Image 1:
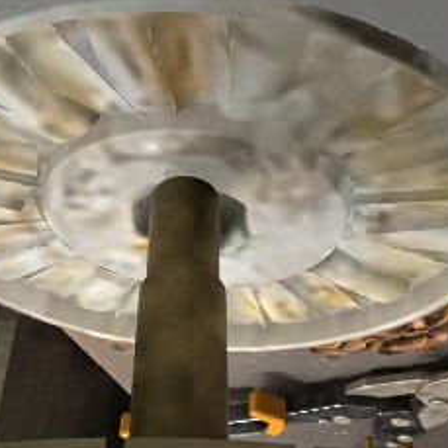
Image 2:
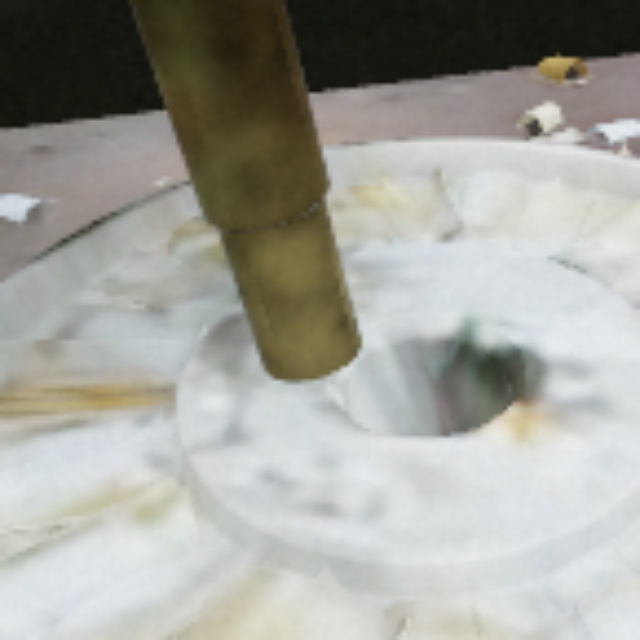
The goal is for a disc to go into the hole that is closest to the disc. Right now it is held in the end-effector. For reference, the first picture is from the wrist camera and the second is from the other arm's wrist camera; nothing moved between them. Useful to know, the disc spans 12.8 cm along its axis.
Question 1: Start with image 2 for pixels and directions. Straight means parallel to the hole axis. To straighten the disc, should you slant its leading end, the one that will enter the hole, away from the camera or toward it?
away

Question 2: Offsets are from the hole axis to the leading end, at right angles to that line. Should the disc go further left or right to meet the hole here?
right

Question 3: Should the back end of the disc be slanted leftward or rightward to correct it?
It should be slanted rightward.

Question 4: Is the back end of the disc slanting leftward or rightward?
It slants leftward.

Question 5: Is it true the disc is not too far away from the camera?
No

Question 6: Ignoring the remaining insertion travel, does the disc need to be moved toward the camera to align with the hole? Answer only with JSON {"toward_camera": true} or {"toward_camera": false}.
{"toward_camera": true}

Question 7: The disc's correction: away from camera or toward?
Toward the camera.
